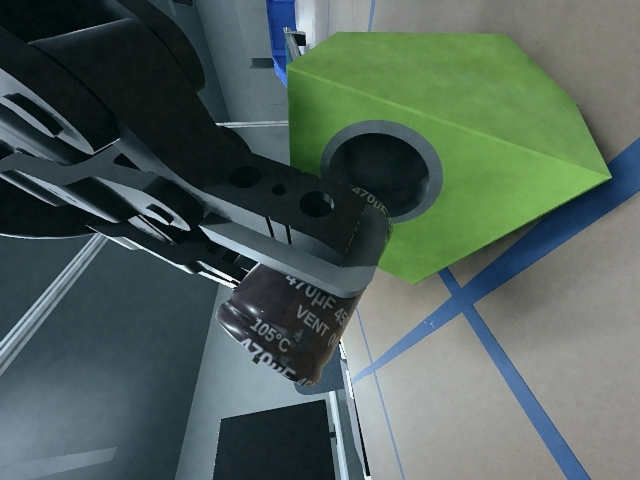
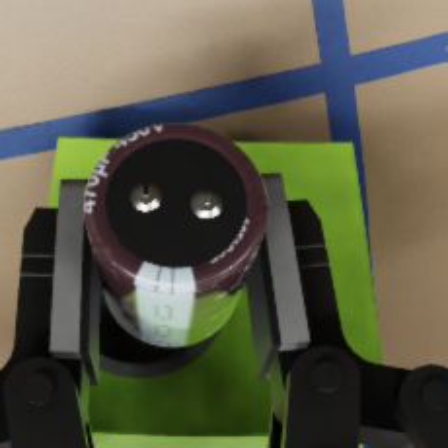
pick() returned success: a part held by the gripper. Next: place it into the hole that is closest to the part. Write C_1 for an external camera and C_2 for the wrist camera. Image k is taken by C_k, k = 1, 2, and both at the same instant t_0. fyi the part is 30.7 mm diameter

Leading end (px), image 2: (171,283)
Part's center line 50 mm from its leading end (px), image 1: (264,348)
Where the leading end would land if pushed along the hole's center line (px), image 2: (171,302)
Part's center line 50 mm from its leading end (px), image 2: (176,201)
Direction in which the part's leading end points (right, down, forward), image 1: [0.53, -0.72, 0.45]
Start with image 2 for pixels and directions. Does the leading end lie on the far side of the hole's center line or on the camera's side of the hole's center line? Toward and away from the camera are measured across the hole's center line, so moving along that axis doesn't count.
Camera's side
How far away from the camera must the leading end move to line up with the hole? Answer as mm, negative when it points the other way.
2.2
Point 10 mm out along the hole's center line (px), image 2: (137,279)
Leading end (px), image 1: (352,217)
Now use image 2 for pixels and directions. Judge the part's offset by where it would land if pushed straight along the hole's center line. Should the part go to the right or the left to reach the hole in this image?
The left
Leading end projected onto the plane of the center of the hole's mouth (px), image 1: (362,196)
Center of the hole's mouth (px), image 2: (139,294)
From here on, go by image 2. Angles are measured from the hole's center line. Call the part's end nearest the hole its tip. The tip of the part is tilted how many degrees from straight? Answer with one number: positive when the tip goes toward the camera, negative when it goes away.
-6.7°
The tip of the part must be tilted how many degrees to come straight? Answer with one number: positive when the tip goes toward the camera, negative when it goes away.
+6.7°
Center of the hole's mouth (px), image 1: (373,183)
